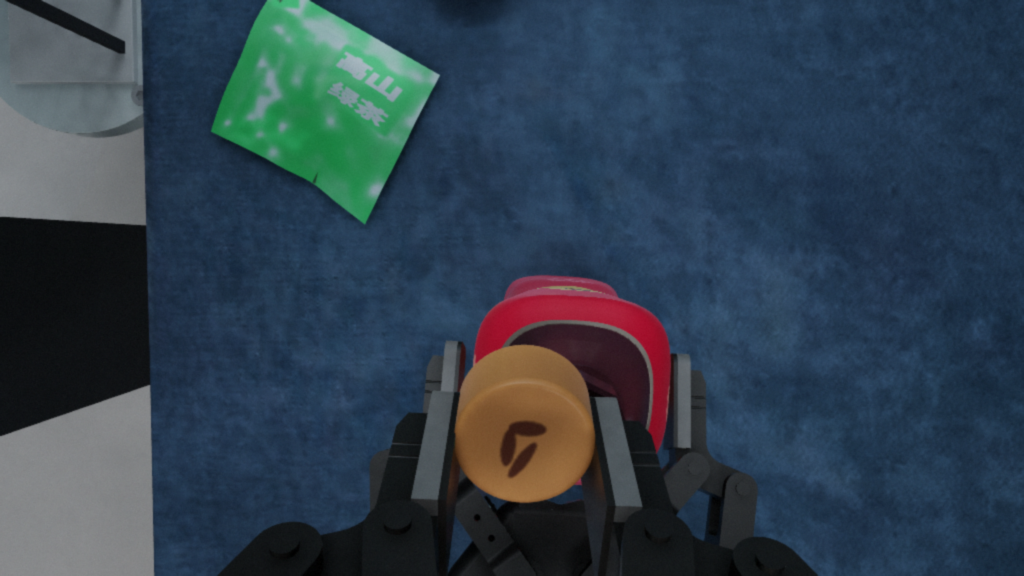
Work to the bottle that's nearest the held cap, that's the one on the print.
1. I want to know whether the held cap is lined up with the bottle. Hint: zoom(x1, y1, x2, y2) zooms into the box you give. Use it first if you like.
zoom(350, 180, 670, 500)
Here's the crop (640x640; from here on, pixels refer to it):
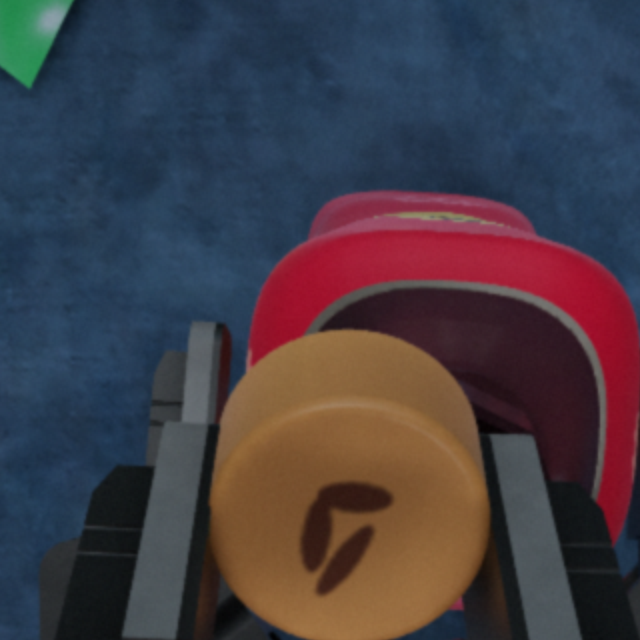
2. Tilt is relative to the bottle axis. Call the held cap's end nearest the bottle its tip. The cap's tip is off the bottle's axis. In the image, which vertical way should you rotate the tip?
Down
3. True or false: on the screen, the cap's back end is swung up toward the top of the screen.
False
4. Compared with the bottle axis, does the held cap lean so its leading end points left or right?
left
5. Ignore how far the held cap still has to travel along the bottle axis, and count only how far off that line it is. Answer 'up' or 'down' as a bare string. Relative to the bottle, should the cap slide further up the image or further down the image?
down
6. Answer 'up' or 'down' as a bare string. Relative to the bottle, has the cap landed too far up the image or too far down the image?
up
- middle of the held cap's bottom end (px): (347, 448)
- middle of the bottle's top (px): (457, 499)
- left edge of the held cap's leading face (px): (217, 449)
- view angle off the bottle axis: 14°
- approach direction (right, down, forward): [0.04, -0.05, 1.00]
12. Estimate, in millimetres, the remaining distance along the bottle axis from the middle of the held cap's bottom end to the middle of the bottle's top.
Can't tell exactly from nearly end-on: about 8 to 27 mm. A side view would settle it.
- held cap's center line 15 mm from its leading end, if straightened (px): (344, 478)
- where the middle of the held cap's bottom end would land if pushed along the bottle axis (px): (350, 429)
